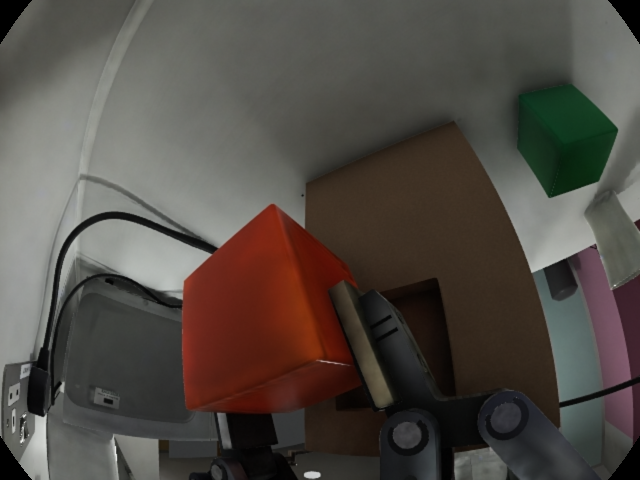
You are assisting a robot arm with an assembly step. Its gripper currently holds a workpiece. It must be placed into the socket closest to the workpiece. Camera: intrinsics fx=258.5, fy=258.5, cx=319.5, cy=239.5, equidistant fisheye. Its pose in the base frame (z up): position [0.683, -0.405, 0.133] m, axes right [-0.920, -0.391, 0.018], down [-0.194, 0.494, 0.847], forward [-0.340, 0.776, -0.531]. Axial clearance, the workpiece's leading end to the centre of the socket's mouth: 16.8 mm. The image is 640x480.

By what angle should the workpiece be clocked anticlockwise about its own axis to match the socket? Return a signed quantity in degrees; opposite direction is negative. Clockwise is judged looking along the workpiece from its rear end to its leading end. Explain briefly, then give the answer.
Across its leading end, its midline runs from (304, 292) to (338, 395)
Matched to the socket, that would run from (319, 285) to (319, 399)
So it's rolled about 20° anticlockwise
Final answer: -20

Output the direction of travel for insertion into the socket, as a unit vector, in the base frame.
[-0.82, 0.57, 0.00]

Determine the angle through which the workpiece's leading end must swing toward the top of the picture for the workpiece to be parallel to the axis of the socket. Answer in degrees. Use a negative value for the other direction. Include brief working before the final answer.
Leading end at (319, 339)
30 mm back along its center line: (269, 323)
If it were straight, that would be at (269, 326)
The difference has a component of 2.3 px toward the top of the picture
At about 2.98 px/mm, that's 2.3 / 2.98 = 0.8 mm
Its rear end leans asin(0.8 / 30) = 2° that way, so its leading end points toward the bottom of the picture
Final answer: 2

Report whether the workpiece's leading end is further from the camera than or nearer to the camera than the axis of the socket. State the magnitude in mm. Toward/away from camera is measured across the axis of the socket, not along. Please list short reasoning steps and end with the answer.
Leading end at (319, 339), socket at (387, 349)
Gap along the axis ≈ 16.8 mm
Pushed straight in, it lands at (338, 344)
Its miss has a component of 48.8 px further from the camera
Scale that way ≈ 2.03 px/mm
Offset = 48.8 / 2.03 = 24.0 mm
Final answer: further, 24.0 mm

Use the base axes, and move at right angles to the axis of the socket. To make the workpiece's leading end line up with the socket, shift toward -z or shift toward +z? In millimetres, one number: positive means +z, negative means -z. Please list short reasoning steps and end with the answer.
Move toward the bottom of the picture ≈ -2.8 mm, along [0.19, 0.27, 0.94]
Move further from the camera ≈ -24.1 mm, along [0.53, 0.78, -0.33]
z: -2.8 × 0.94 + -24.1 × -0.33 = 5.3 mm
Final answer: 5.3

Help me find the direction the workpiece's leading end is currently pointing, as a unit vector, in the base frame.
[-0.83, 0.56, 0.03]

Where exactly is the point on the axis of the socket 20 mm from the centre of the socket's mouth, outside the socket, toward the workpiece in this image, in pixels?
(370, 344)

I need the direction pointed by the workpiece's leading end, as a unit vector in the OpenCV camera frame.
[0.55, 0.46, 0.70]

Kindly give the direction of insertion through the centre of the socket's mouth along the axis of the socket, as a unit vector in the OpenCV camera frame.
[0.54, 0.44, 0.72]
